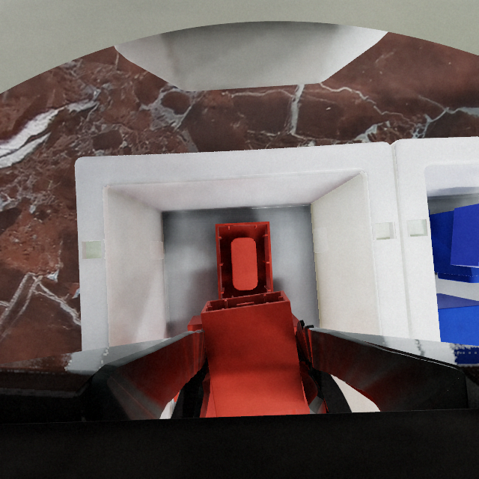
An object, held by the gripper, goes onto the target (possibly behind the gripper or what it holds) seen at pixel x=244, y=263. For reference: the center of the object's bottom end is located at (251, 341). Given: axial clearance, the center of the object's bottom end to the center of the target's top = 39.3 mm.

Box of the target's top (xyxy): [214, 220, 274, 307]
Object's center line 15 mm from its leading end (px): (252, 359)
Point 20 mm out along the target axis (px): (246, 265)
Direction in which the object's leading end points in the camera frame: [0.03, -0.03, 1.00]
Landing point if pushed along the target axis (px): (246, 316)
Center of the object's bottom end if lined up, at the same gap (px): (249, 268)
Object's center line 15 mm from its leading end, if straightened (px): (255, 356)
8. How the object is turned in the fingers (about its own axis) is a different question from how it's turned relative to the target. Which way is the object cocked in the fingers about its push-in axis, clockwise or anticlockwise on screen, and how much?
anticlockwise, 5°
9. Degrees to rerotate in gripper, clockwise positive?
+5°
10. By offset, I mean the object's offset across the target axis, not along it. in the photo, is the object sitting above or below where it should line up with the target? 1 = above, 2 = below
2
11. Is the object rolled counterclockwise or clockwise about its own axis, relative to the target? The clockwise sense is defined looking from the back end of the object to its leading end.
Counterclockwise
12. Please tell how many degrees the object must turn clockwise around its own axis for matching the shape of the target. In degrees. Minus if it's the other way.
6
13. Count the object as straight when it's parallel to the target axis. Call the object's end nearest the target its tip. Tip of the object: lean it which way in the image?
Left
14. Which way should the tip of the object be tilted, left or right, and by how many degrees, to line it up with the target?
Left, 3 degrees
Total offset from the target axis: 30.0 mm
